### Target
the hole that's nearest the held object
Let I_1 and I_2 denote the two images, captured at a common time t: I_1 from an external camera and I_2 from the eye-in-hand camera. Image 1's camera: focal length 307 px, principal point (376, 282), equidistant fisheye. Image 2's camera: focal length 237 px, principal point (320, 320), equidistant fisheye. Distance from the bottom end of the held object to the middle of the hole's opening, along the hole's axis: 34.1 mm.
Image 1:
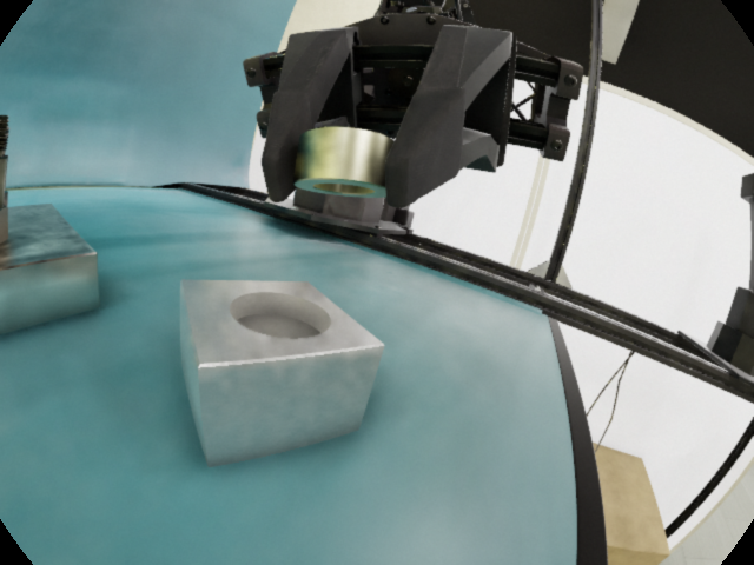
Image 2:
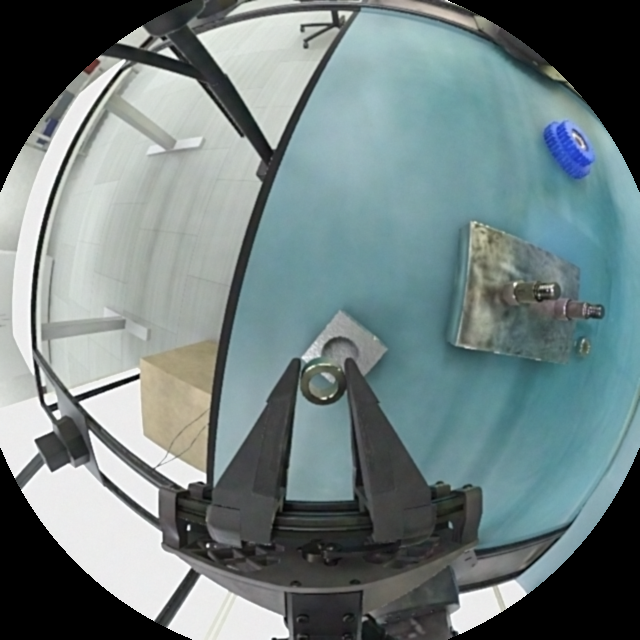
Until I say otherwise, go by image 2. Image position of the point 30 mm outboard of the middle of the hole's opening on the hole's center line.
(337, 366)
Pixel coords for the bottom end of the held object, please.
(322, 376)
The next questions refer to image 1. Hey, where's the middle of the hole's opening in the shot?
(280, 312)
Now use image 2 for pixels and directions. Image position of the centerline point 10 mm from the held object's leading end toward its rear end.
(323, 384)
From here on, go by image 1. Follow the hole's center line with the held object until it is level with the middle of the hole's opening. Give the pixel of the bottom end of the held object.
(316, 316)
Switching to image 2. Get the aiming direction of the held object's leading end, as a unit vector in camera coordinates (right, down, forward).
[-0.03, -0.17, 0.98]
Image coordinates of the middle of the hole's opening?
(339, 355)
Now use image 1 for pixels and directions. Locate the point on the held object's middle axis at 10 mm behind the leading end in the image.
(348, 150)
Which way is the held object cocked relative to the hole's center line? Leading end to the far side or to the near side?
near side
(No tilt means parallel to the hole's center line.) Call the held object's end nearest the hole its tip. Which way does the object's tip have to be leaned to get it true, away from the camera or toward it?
Away
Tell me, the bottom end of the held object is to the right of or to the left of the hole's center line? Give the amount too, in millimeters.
right, 9.6 mm
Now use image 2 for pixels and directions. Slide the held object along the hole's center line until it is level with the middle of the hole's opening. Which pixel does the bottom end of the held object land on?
(328, 362)
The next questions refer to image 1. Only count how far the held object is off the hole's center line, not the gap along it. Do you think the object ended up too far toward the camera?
No
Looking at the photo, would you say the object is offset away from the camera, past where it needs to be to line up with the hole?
Yes
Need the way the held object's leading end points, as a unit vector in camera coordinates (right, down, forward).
[-0.10, 0.98, 0.14]
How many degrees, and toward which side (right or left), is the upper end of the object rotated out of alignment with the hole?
7° to the left
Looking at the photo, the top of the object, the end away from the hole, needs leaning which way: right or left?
right
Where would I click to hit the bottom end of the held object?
(344, 189)
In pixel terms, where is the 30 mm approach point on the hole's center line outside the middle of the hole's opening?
(301, 197)
